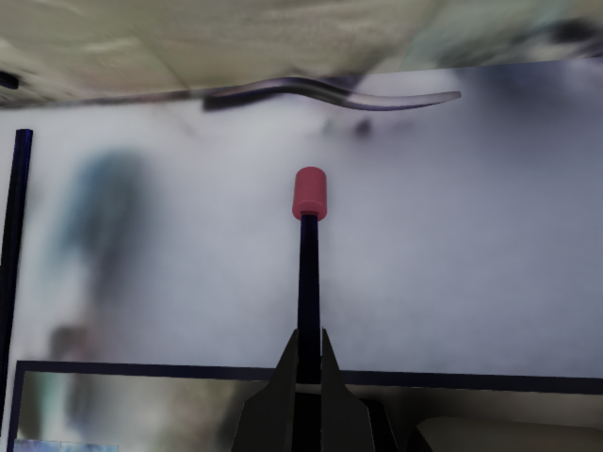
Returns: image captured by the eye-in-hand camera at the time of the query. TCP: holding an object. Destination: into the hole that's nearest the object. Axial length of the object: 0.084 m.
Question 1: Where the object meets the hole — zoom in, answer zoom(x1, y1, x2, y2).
zoom(250, 180, 360, 290)
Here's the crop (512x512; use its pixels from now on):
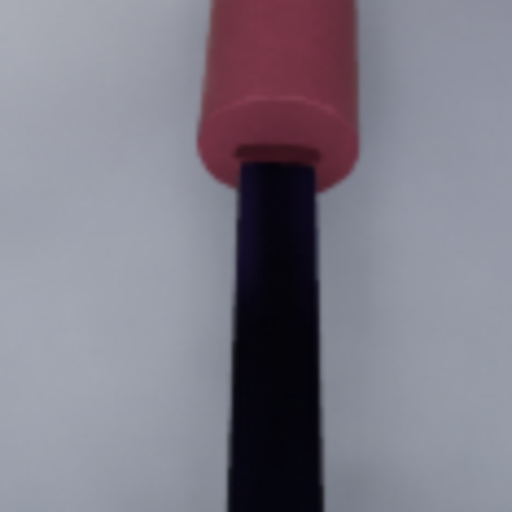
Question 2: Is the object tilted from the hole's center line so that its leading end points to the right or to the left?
left
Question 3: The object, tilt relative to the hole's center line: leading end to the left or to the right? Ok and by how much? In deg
left, 2°
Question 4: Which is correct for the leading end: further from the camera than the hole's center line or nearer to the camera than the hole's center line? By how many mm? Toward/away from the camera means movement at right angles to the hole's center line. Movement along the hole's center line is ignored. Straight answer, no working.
nearer, 3 mm
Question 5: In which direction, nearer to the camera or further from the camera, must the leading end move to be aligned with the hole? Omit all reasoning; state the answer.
further
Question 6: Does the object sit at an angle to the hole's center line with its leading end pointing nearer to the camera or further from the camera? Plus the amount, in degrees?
further, 1°
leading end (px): [277, 166]
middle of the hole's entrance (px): [277, 152]
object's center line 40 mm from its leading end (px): [278, 450]
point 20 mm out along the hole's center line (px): [272, 275]
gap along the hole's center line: 5 mm
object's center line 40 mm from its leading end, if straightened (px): [266, 451]
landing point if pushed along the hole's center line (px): [278, 139]
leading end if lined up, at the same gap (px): [276, 178]
